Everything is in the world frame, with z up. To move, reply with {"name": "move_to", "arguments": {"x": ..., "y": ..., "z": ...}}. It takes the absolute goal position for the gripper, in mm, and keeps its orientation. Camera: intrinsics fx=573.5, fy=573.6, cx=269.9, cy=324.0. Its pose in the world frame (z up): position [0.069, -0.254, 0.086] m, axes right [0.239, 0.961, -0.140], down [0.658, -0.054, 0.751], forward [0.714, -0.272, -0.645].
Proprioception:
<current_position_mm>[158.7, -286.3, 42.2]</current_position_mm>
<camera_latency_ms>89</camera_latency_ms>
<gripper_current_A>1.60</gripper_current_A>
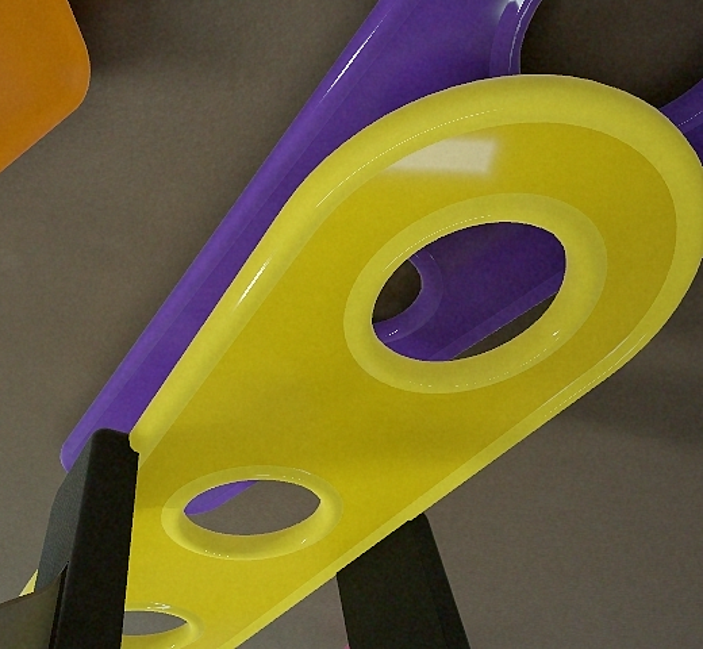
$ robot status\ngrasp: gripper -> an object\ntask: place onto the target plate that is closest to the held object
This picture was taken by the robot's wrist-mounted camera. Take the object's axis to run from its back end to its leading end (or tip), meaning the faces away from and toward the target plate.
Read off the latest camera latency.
89 ms

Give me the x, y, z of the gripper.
[158.7, -286.3, 42.2]

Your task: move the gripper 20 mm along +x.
{"name": "move_to", "arguments": {"x": 178.7, "y": -286.3, "z": 42.2}}

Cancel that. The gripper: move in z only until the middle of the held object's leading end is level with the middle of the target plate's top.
{"name": "move_to", "arguments": {"x": 158.7, "y": -286.3, "z": 12.1}}
